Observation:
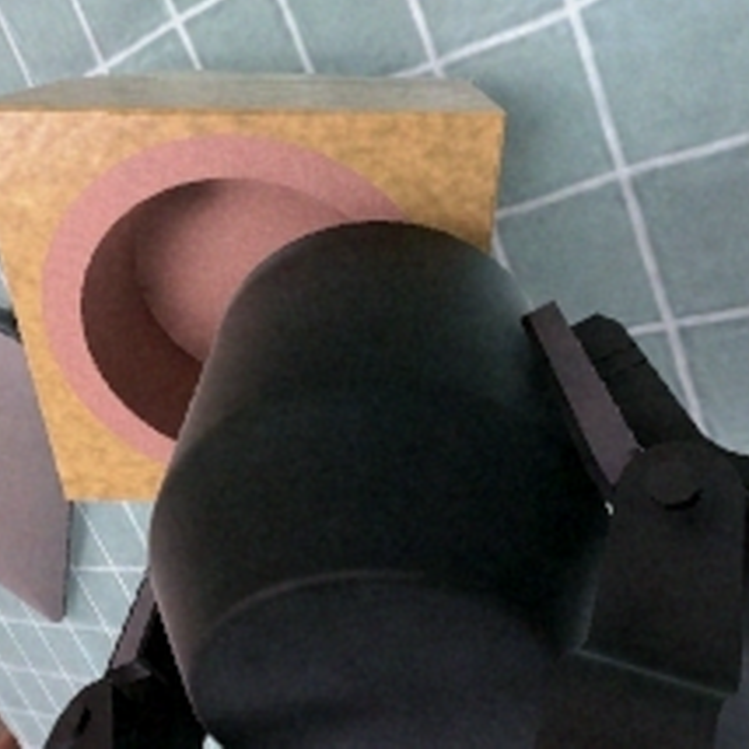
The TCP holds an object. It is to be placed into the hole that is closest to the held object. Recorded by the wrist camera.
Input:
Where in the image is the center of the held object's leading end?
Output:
(378, 374)
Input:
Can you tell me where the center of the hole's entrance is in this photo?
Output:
(245, 335)
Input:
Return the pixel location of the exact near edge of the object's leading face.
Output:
(413, 223)
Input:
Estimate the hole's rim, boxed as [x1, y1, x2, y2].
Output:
[80, 177, 410, 461]
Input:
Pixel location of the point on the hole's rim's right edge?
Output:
(407, 361)
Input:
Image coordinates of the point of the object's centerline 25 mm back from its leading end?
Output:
(378, 453)
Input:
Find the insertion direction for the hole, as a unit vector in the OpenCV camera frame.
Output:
[0.02, -0.40, 0.92]
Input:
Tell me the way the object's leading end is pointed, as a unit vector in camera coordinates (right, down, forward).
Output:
[0.04, -0.39, 0.92]
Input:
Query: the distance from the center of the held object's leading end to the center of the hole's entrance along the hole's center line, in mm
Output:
5.3
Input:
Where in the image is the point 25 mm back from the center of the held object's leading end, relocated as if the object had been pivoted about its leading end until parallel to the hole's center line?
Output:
(380, 454)
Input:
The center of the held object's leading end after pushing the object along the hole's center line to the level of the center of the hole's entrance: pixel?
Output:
(378, 360)
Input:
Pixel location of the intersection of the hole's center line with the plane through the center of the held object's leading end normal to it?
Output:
(241, 348)
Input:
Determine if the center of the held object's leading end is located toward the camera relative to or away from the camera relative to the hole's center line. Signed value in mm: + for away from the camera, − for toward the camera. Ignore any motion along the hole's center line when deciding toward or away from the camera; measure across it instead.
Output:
+1.0
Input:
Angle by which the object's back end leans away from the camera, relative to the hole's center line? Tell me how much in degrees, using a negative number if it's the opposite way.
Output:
0
